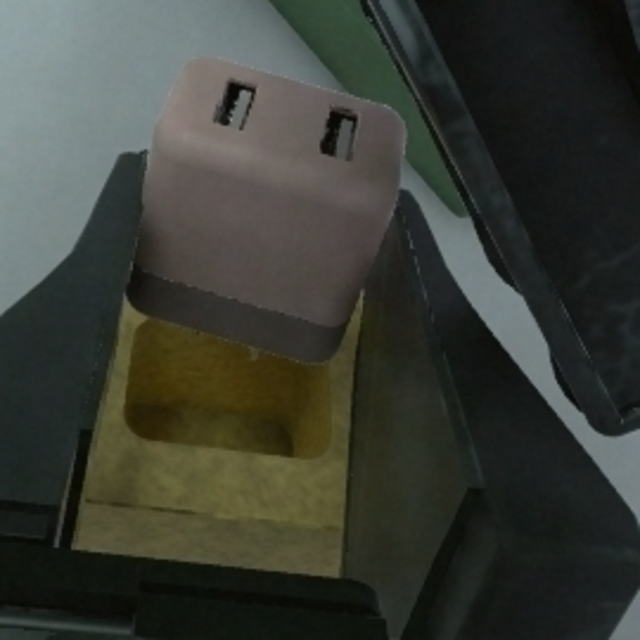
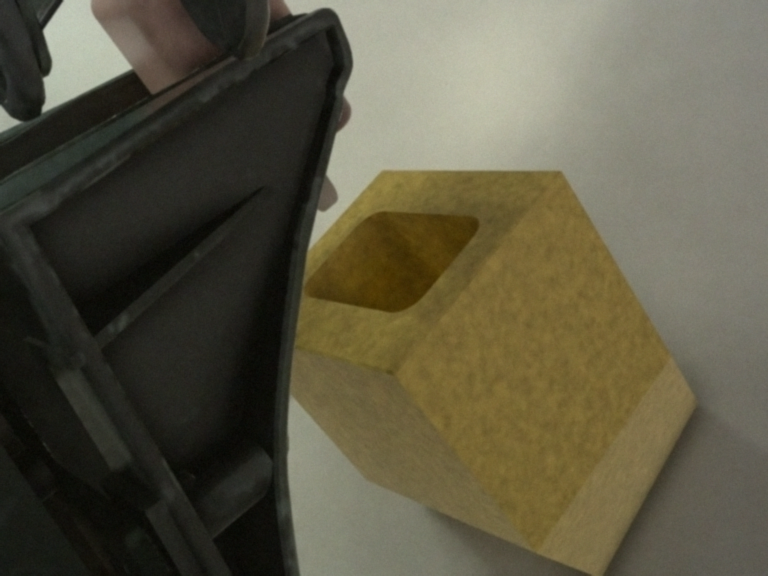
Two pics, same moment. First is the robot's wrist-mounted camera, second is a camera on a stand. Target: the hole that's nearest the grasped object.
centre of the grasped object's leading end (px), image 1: [224, 342]
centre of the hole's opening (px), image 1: [230, 385]
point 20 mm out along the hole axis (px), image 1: [248, 332]
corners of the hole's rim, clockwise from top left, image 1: [135, 314], [328, 340], [333, 462], [120, 436]
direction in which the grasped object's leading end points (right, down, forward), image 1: [-0.19, 0.77, 0.61]
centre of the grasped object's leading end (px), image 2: [318, 202]
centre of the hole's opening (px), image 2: [387, 257]
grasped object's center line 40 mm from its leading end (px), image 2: [214, 51]
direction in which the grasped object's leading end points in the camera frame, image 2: [0.51, 0.74, 0.45]
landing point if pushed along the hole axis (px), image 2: [366, 265]
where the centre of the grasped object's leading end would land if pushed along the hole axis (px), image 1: [207, 395]
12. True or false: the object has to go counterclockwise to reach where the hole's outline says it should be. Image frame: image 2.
True.
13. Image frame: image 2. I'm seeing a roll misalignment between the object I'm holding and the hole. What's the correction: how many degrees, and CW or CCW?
11° CCW
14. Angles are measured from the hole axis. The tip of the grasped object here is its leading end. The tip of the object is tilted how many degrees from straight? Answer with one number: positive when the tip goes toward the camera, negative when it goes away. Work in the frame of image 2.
+2°
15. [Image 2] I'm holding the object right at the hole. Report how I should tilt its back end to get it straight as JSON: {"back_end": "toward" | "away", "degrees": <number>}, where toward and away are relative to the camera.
{"back_end": "toward", "degrees": 2}
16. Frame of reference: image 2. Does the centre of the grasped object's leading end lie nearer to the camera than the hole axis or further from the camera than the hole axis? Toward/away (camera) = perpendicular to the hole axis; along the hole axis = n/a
further
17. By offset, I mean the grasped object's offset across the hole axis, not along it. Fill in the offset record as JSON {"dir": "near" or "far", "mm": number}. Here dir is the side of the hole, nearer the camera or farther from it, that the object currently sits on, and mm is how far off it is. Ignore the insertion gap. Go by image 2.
{"dir": "far", "mm": 3.1}
